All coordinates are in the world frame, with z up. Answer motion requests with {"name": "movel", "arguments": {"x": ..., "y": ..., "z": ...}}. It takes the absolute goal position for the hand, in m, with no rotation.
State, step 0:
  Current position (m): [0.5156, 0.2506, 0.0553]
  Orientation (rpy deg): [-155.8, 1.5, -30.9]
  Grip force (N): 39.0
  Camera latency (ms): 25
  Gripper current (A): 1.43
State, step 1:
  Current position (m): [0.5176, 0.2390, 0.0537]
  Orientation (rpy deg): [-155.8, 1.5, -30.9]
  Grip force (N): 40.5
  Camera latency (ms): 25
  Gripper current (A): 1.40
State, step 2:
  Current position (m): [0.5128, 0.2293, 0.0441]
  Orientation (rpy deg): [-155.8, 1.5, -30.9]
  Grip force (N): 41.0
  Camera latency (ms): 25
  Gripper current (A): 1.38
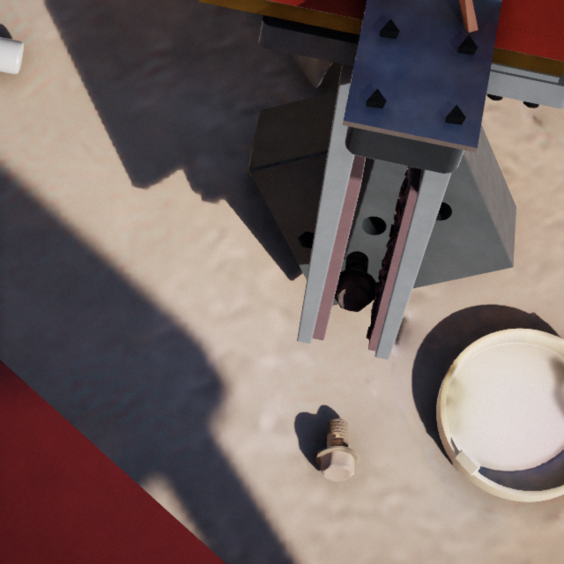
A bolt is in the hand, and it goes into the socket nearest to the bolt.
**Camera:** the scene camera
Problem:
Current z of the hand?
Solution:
0.0441 m

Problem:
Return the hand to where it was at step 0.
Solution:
{"name": "movel", "arguments": {"x": 0.5156, "y": 0.2506, "z": 0.0553}}
